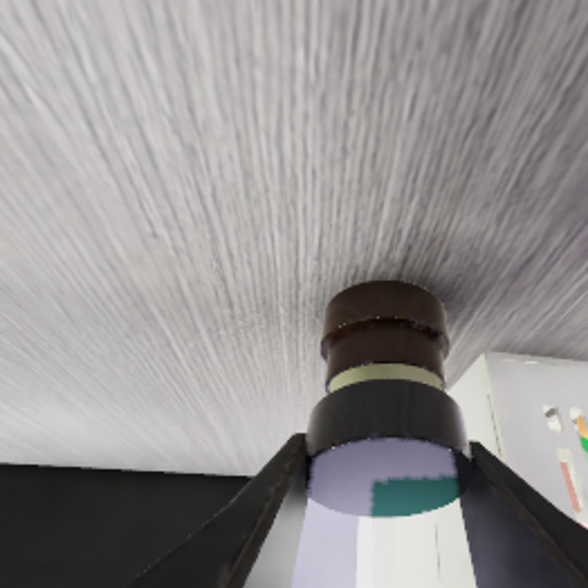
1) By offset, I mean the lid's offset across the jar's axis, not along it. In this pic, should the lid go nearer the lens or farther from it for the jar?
Farther
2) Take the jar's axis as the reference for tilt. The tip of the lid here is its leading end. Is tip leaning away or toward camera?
away
